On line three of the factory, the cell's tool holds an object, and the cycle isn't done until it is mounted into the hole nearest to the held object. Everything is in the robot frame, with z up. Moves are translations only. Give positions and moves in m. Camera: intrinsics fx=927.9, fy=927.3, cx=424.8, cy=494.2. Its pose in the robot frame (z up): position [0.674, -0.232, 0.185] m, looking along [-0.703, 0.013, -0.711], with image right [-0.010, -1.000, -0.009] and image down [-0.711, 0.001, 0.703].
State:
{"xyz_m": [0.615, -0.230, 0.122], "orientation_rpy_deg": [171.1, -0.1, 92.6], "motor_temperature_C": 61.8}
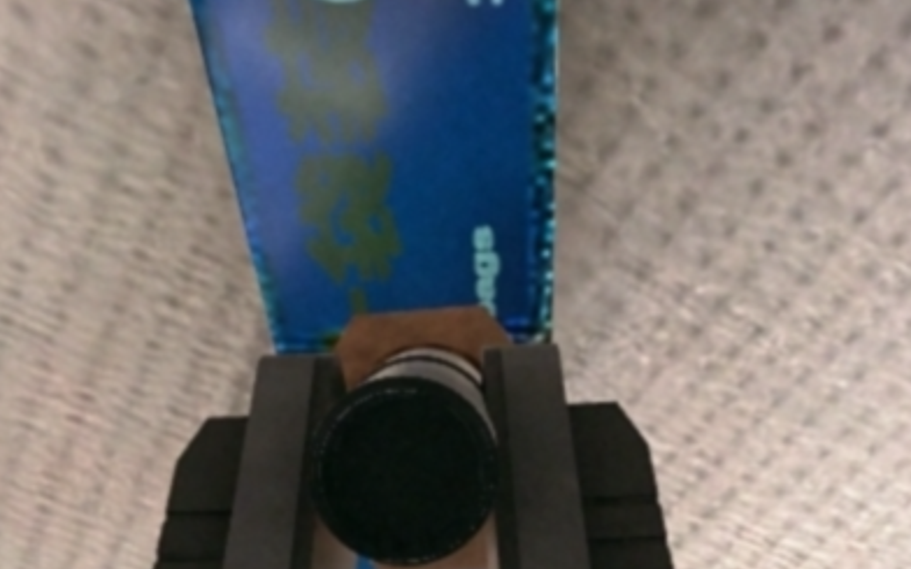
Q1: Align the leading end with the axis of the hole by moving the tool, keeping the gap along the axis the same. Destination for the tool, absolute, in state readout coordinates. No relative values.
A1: [0.616, -0.230, 0.120]

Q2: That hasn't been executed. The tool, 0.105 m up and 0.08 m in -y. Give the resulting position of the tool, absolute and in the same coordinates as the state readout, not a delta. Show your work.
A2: Now at [0.615, -0.230, 0.122]
Move by [0.000, -0.080, 0.105]
x: 0.615 + 0.000 = 0.615
y: -0.230 - 0.080 = -0.310
z: 0.122 + 0.105 = 0.227
Final answer: [0.615, -0.310, 0.227]
